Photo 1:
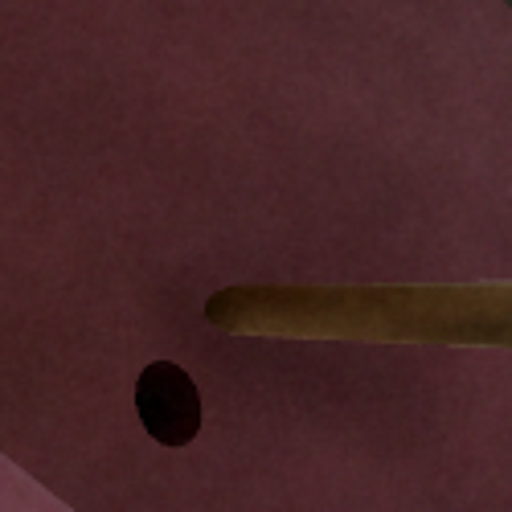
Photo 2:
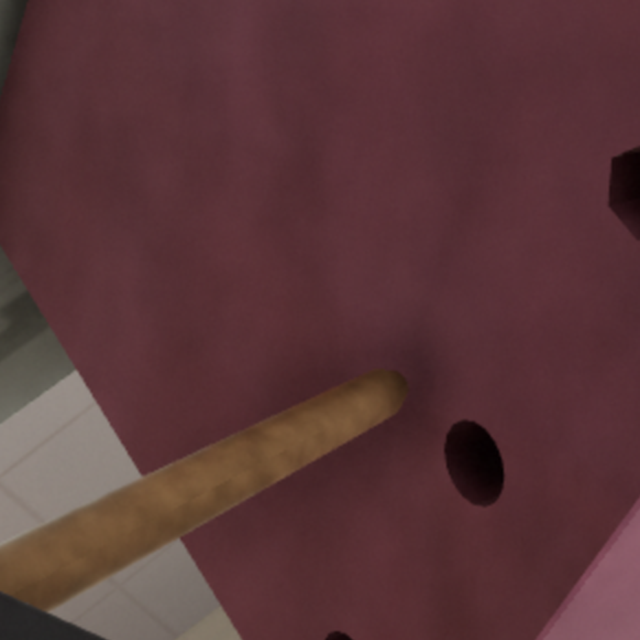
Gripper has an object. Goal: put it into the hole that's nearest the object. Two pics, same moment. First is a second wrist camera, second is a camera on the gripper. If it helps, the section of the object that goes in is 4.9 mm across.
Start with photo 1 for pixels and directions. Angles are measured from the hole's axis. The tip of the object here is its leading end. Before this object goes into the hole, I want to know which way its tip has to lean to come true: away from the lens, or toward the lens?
Toward the lens
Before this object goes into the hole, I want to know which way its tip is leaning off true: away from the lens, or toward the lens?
Away from the lens
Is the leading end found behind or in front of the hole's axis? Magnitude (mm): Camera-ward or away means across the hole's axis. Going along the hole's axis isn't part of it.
behind, 6.8 mm
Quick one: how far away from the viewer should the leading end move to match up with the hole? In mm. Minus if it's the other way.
-6.8
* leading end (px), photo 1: [216, 309]
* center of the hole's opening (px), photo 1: [169, 403]
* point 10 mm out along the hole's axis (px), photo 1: [262, 369]
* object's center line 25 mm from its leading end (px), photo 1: [465, 314]
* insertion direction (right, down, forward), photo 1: [-0.80, 0.34, 0.49]
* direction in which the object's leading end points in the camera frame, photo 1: [-0.83, 0.05, 0.56]
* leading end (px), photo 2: [394, 386]
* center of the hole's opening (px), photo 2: [473, 463]
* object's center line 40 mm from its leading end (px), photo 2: [44, 567]
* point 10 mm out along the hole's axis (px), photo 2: [374, 497]
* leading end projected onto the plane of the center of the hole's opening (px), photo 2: [411, 381]
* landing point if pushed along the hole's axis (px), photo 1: [201, 315]
